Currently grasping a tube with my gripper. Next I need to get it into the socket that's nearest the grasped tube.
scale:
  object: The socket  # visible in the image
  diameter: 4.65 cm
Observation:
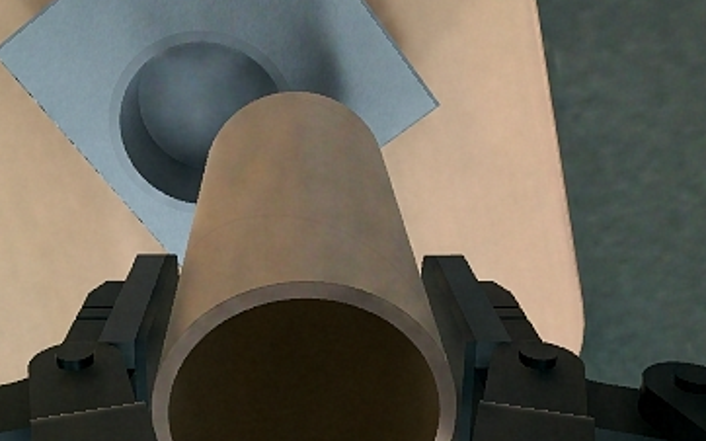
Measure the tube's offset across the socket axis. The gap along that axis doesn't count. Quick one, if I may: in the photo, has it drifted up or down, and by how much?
Down, 7 mm

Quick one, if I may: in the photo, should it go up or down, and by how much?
Up, 7 mm

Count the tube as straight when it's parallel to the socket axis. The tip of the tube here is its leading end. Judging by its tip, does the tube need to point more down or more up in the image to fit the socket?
down

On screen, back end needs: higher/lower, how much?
Higher, 4°
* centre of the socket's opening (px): (203, 125)
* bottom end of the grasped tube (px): (295, 178)
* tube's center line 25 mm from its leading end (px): (296, 218)
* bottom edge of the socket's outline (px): (206, 204)
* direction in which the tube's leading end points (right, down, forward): [-0.02, -0.37, 0.93]

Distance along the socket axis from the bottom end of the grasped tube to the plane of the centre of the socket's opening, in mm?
Unclear from nearly end-on: probably 15 to 41 mm. A look from the side would help.
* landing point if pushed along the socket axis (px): (293, 147)
